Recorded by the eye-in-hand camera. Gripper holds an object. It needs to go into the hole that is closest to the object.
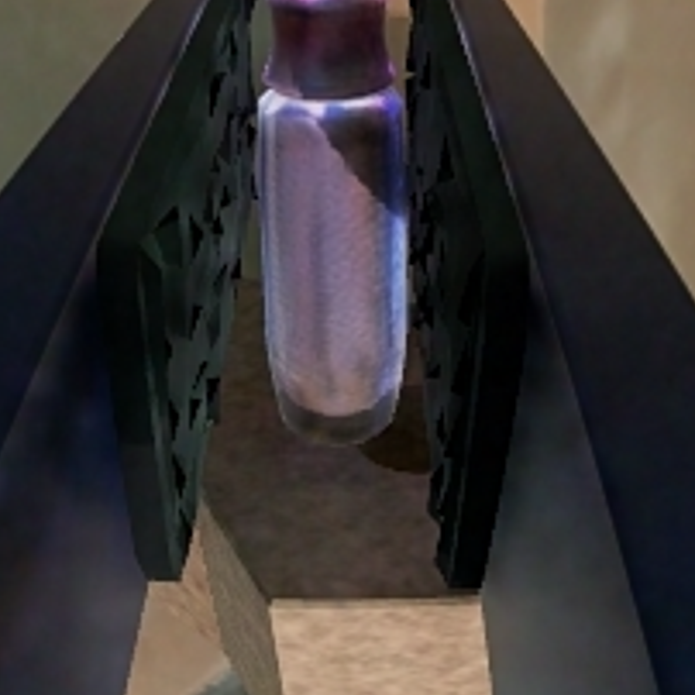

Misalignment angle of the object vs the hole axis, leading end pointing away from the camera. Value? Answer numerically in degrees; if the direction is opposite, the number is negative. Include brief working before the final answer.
Leading end at (338, 420)
30 mm back along its center line: (332, 171)
If it were straight, that would be at (323, 186)
The difference has a component of 16.7 px further from the camera
At about 4.69 px/mm, that's 16.7 / 4.69 = 3.6 mm
Its rear end leans asin(3.6 / 30) = 7° that way, so its leading end points nearer to the camera
=> -7
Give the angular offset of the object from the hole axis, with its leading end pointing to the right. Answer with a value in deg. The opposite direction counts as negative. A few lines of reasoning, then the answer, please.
Leading end at (338, 420)
30 mm back along its center line: (332, 171)
If it were straight, that would be at (323, 186)
The difference has a component of 7.4 px to the right
At about 10.26 px/mm, that's 7.4 / 10.26 = 0.7 mm
Its rear end leans asin(0.7 / 30) = 1° that way, so its leading end points to the left
=> -1
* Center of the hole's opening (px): (420, 426)
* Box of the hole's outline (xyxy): [352, 384, 489, 473]
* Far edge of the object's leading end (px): (339, 390)
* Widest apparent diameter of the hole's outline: 138 px
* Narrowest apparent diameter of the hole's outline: 89 px
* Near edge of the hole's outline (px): (424, 474)
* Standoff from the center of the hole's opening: 2.1 mm
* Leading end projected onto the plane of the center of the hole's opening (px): (339, 433)
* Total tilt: 7°
